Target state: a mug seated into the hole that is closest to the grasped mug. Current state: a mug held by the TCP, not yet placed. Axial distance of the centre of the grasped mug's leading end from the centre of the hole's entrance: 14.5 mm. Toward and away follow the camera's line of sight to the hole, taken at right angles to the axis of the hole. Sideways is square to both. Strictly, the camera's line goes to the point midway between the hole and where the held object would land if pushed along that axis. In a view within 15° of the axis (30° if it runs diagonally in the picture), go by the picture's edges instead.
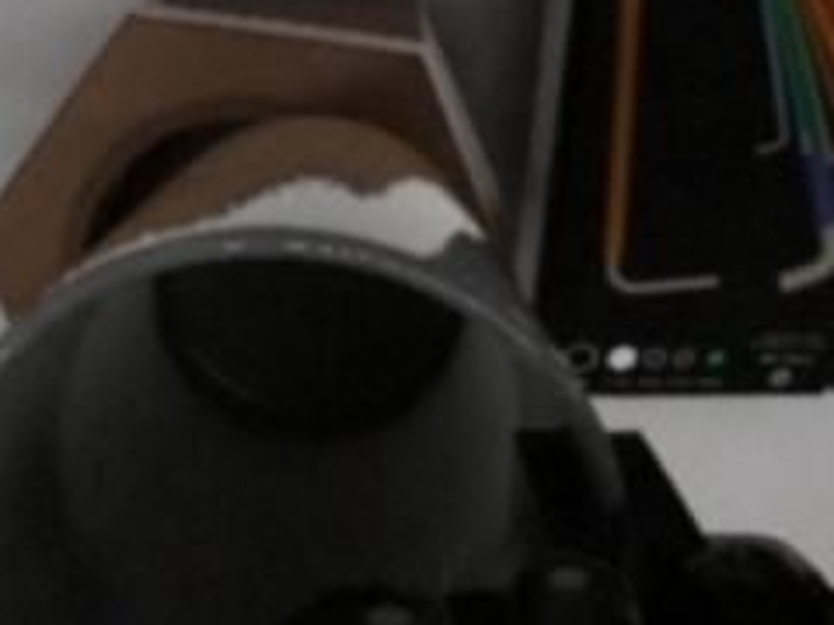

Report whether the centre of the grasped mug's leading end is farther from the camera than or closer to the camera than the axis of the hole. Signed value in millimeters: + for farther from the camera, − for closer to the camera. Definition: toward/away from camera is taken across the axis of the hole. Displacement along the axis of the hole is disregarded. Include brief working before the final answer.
Leading end at (311, 281), hole at (241, 282)
Gap along the axis ≈ 14.5 mm
Pushed straight in, it lands at (318, 264)
Its miss has a component of 50.8 px closer to the camera
Scale that way ≈ 4.36 px/mm
Offset = 50.8 / 4.36 = 11.7 mm
Answer: -11.7
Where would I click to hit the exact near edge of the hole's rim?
(312, 136)
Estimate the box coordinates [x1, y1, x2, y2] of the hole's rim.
[82, 119, 405, 436]
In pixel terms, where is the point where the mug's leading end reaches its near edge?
(386, 132)
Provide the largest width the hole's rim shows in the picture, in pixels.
328
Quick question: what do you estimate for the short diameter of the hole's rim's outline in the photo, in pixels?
311
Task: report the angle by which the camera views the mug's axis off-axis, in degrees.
16
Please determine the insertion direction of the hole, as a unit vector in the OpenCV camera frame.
[0.09, -0.25, 0.96]
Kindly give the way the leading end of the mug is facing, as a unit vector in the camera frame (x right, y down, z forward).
[0.02, -0.26, 0.96]
